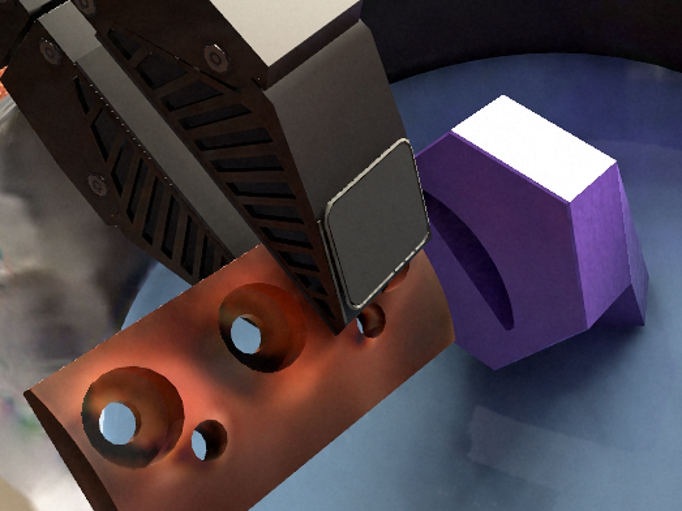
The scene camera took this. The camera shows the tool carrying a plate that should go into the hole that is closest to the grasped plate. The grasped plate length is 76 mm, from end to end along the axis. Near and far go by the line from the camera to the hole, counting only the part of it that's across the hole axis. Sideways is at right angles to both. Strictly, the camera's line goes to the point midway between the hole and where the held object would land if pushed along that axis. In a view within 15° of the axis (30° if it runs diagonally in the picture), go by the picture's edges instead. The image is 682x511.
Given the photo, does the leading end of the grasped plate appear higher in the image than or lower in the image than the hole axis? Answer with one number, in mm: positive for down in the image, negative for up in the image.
-7.5
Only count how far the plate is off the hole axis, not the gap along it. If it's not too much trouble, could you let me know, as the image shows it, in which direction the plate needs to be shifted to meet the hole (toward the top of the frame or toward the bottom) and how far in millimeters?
Toward the bottom of the frame, 7.5 mm
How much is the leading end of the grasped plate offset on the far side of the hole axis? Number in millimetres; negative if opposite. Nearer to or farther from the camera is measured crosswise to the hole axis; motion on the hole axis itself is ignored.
-16.9
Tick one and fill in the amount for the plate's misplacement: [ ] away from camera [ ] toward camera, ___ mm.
Toward camera, 16.9 mm
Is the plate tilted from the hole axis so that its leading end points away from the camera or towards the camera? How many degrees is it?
Towards, 5°
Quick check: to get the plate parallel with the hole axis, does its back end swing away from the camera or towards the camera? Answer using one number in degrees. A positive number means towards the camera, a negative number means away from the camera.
+5
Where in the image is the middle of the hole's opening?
[472, 256]
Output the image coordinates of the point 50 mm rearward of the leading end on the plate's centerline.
[218, 393]
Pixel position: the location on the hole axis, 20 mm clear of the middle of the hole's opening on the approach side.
[422, 298]
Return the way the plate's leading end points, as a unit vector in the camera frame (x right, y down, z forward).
[0.65, -0.42, 0.63]
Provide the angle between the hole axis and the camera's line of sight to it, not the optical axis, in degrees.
42°
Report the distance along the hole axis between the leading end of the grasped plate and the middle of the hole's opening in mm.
31.3 mm
